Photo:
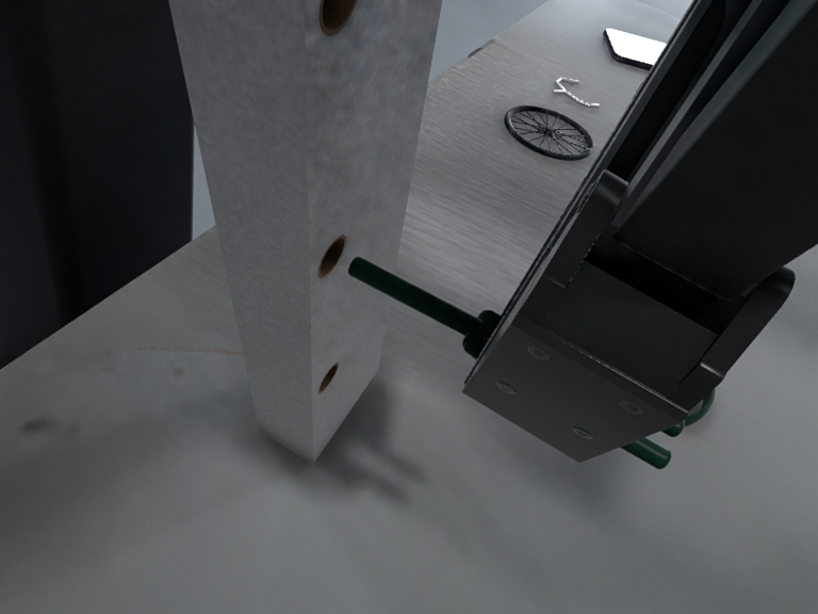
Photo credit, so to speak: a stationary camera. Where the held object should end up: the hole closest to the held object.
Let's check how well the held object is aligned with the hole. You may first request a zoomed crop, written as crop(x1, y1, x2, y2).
crop(270, 150, 500, 380)
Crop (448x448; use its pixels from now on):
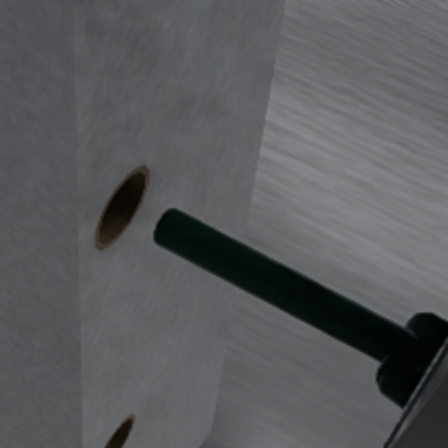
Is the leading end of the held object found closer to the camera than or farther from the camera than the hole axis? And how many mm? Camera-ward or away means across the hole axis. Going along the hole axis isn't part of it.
closer, 3.8 mm
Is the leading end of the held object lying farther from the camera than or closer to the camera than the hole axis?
closer
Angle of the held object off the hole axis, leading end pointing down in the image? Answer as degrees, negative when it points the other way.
0
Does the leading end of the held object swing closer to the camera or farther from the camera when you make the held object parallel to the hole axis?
farther
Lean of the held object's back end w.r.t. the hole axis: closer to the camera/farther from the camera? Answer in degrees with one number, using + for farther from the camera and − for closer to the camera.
4
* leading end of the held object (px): (159, 222)
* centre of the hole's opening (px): (122, 208)
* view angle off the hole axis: 72 deg
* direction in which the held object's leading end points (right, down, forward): [-0.87, -0.49, 0.11]
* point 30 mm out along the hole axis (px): (357, 338)
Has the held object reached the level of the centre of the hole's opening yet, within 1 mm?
no
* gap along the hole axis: 5.7 mm
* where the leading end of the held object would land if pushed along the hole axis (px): (115, 198)
